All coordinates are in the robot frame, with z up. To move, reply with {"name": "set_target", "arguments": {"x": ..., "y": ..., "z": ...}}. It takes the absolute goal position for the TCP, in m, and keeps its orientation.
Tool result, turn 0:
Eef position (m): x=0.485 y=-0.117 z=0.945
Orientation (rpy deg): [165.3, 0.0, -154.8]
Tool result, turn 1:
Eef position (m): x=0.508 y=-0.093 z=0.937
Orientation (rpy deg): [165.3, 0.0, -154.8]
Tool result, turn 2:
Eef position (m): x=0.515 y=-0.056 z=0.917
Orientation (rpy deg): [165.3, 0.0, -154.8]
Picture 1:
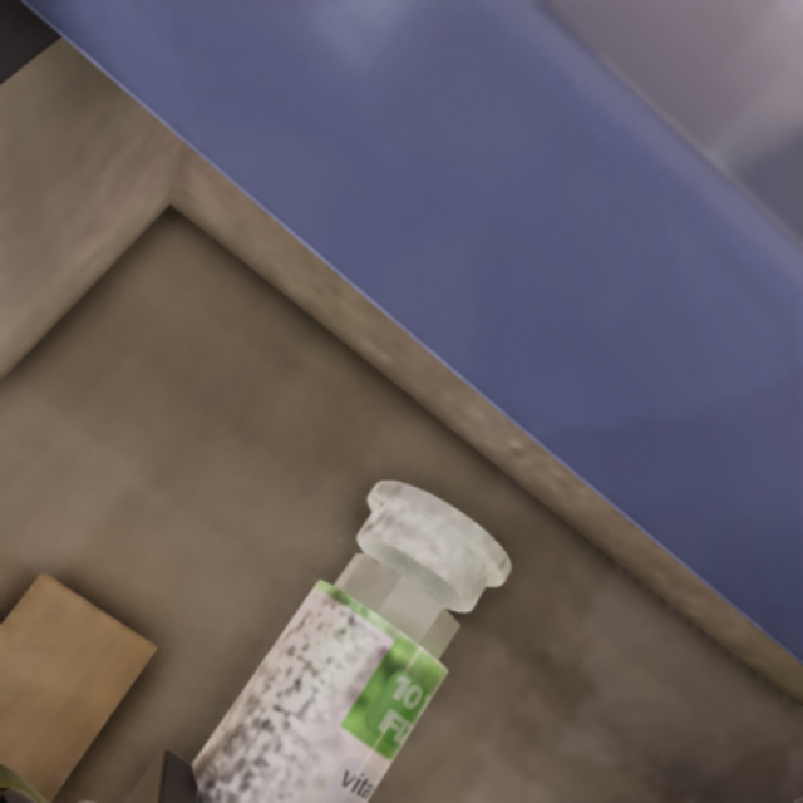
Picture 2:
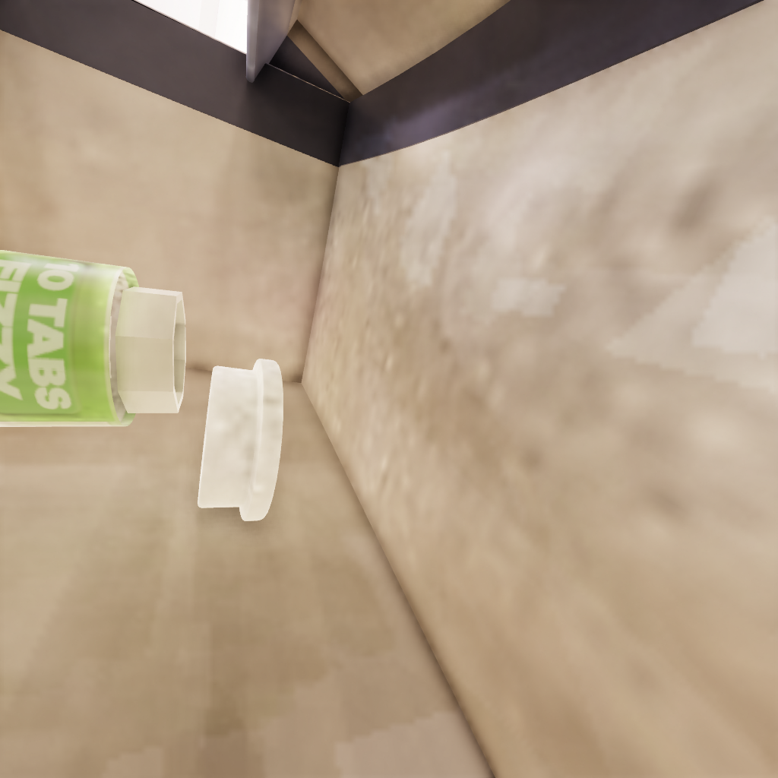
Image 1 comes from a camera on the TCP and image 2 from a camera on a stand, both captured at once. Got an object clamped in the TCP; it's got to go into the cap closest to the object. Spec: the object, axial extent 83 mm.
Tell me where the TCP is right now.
x=0.515 y=-0.056 z=0.917
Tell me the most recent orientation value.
[165.3, 0.0, -154.8]
